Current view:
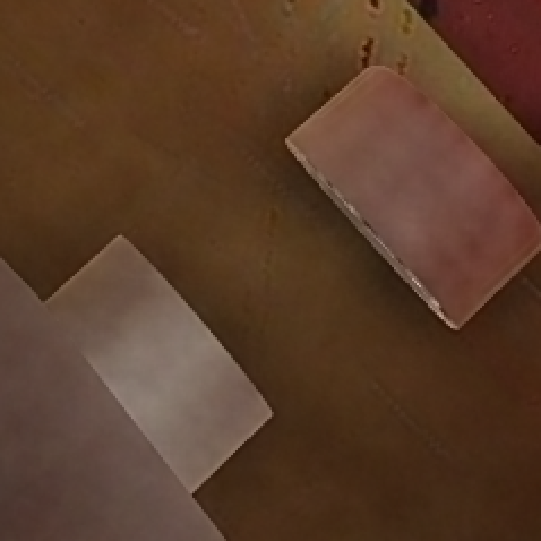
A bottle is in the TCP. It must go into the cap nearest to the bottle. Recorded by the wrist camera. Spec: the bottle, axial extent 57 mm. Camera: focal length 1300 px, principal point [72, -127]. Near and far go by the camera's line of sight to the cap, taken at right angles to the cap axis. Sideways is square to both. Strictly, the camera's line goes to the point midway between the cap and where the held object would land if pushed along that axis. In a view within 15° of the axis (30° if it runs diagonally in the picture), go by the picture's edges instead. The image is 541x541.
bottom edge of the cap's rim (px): [444, 318]
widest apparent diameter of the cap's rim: 224 px
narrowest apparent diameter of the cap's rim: 7 px
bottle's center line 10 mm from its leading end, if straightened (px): [129, 381]

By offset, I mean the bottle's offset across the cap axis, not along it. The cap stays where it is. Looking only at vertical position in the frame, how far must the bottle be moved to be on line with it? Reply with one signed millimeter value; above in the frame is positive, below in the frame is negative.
-6 mm

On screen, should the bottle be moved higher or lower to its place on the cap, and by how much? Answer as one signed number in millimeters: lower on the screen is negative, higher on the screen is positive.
-6 mm
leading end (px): [193, 322]
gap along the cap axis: 22 mm

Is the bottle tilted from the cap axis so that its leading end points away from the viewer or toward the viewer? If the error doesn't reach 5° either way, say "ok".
away
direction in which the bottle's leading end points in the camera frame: [0.76, -0.62, 0.20]
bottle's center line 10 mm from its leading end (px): [129, 382]
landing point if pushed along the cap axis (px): [336, 193]
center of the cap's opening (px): [367, 233]
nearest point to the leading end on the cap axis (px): [234, 353]
